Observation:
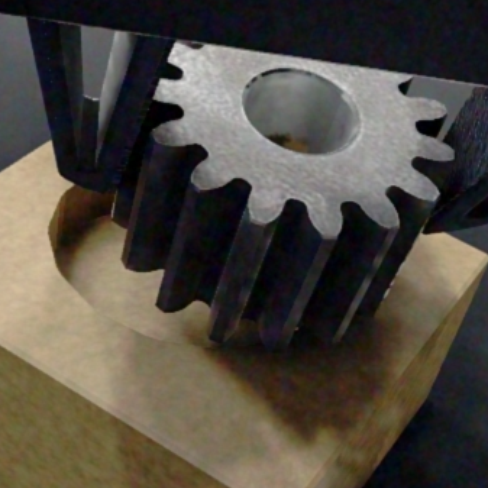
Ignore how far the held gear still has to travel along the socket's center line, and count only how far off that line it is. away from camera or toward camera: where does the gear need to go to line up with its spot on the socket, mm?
away from camera, 2 mm
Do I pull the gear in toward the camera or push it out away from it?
Push it out away from the camera, 2 mm.
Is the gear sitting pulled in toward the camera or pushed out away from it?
Pulled in toward the camera, 2 mm.
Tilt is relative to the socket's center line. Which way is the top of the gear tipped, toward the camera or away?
toward
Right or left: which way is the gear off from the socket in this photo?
It's off to the right.
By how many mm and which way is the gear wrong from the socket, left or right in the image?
8 mm right
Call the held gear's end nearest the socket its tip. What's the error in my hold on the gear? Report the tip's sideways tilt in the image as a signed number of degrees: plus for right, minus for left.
-4°
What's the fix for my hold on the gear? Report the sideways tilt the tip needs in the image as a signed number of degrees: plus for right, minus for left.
4°
